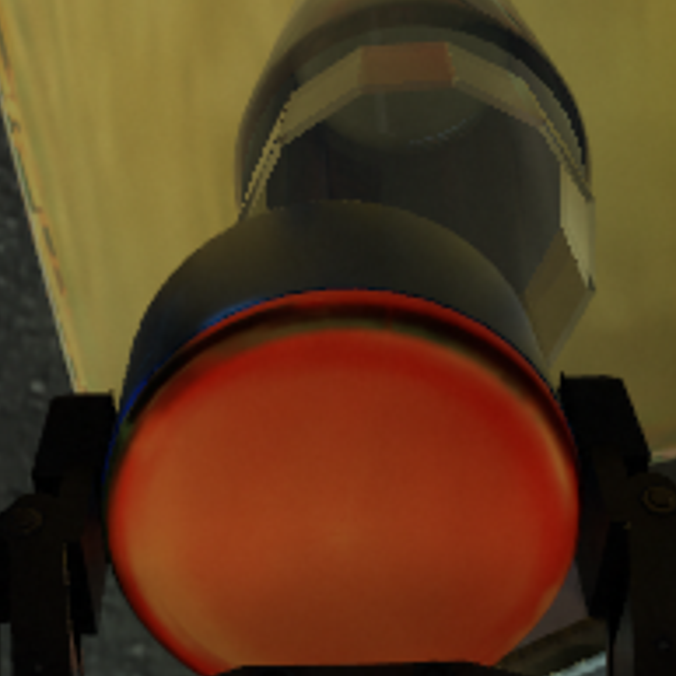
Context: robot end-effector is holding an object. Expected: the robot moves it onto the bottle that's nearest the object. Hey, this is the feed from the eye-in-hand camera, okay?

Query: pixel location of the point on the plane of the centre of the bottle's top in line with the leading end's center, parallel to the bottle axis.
(336, 371)
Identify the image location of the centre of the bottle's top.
(418, 257)
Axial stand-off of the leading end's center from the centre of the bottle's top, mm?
9 mm
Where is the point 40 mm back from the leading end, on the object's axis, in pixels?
(344, 529)
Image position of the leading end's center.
(334, 396)
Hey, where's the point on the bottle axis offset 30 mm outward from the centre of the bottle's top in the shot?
(423, 334)
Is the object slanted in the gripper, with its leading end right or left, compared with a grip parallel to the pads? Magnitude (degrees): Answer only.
0 deg
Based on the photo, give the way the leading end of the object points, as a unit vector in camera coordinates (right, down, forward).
[0.03, -0.25, 0.97]
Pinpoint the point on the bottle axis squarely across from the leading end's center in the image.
(419, 278)
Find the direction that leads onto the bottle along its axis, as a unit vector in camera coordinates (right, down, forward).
[0.10, -0.28, 0.95]
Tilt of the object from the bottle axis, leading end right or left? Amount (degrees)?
left, 4 deg
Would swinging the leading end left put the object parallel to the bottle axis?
no
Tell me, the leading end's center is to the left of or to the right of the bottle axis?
left
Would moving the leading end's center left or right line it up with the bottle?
right
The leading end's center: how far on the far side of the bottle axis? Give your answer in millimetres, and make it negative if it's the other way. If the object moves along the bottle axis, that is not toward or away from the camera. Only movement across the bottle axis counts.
19
